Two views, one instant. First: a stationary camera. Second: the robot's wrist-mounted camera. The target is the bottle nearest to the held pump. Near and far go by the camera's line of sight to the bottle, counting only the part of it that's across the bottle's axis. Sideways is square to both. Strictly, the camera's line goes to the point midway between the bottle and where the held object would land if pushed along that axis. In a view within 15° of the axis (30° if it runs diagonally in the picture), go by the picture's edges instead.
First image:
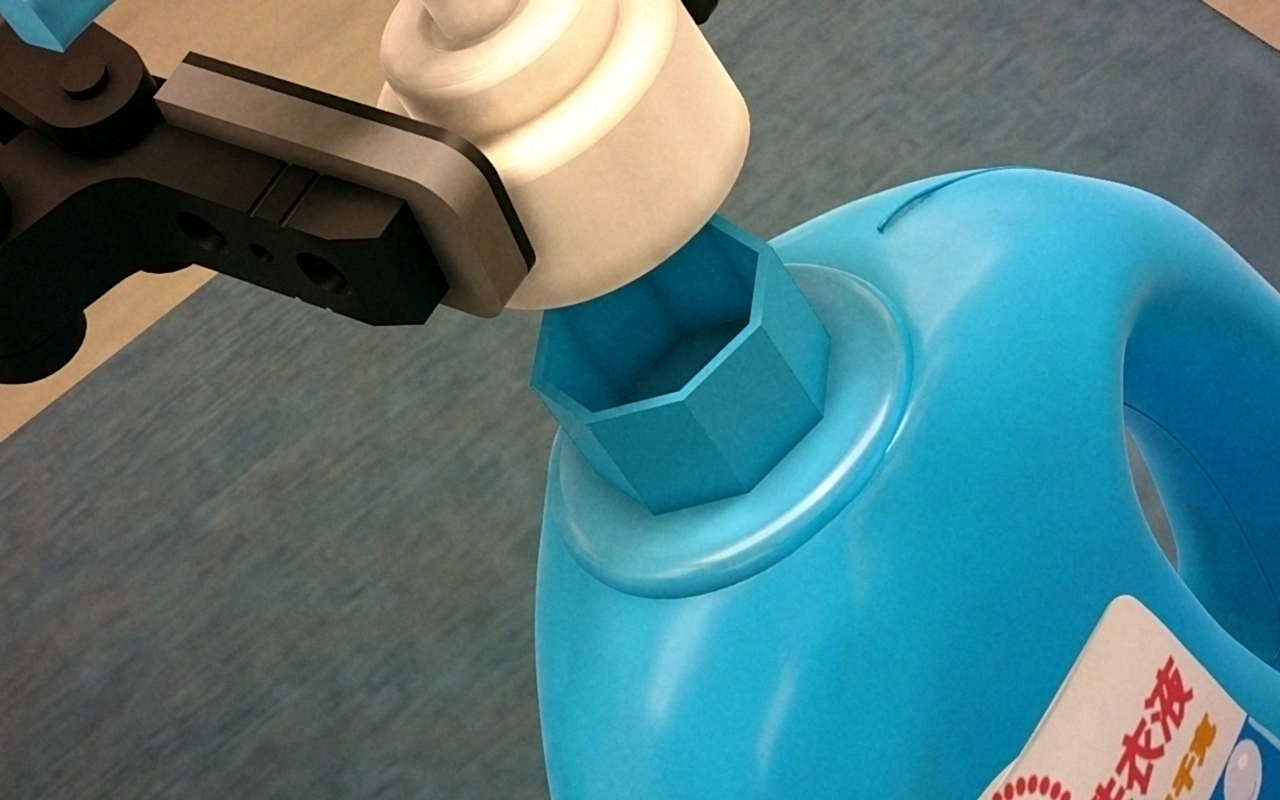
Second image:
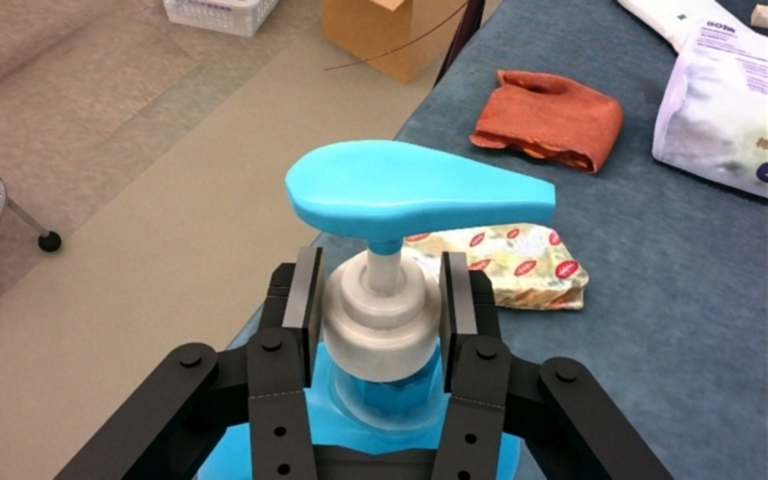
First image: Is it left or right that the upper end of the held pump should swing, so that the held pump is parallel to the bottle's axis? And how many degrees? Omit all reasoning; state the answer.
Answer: 0°

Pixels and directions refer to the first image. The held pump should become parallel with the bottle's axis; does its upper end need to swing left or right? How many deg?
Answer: 0°

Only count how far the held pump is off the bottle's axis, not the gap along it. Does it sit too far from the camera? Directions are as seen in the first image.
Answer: Yes.

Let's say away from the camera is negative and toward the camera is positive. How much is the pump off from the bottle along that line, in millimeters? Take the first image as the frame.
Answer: -4.7 mm
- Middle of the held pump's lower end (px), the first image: (598, 183)
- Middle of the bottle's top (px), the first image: (649, 315)
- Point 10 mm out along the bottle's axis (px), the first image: (607, 254)
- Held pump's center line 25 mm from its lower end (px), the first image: (486, 17)
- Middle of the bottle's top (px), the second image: (396, 351)
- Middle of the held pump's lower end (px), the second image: (380, 331)
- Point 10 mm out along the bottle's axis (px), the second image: (397, 334)
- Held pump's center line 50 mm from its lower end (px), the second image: (385, 223)
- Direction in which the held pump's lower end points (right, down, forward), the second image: [-0.03, 0.65, 0.76]
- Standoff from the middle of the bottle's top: 14.8 mm
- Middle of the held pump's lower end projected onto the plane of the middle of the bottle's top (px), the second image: (379, 356)
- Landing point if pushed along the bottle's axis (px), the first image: (661, 274)
